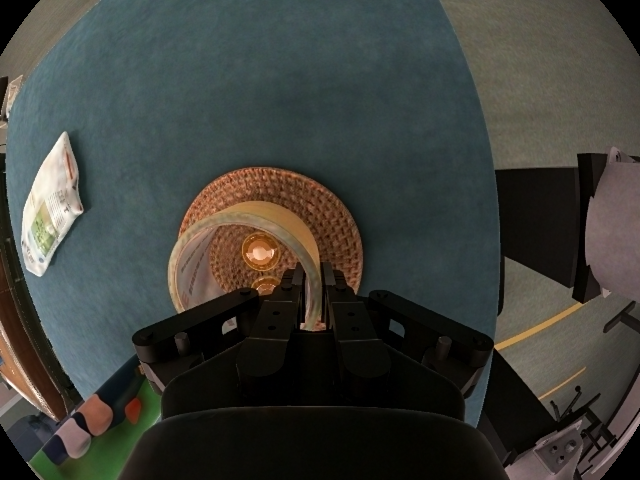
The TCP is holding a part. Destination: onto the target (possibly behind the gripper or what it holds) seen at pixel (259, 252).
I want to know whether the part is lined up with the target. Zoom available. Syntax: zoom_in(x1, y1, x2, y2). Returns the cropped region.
zoom_in(140, 180, 340, 380)
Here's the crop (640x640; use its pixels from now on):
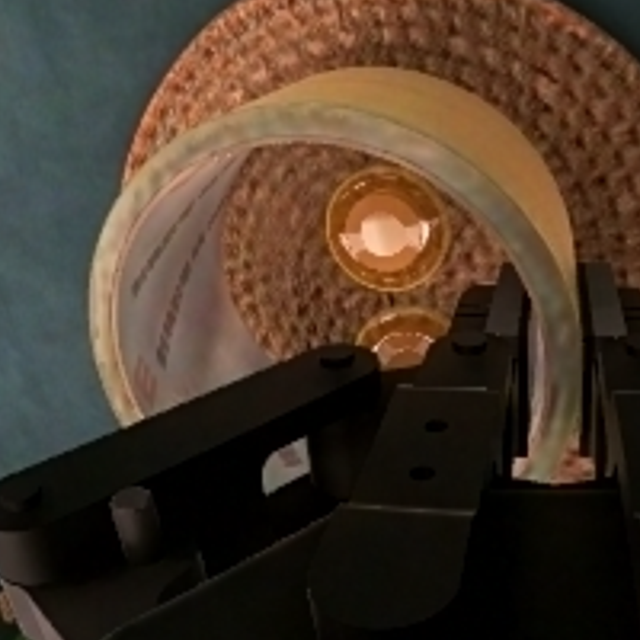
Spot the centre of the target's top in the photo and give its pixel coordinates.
[382, 233]
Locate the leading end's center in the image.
[377, 263]
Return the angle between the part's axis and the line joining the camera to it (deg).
23°
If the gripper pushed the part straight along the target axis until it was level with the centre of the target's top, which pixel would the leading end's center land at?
[383, 256]
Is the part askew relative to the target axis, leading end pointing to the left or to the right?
Left
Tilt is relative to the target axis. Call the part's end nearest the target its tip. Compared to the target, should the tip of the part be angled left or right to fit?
Right.
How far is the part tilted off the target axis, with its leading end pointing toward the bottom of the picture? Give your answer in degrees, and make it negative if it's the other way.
-3
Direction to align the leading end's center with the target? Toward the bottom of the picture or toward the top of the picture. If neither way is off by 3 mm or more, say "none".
Up
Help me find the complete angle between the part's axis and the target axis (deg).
5°
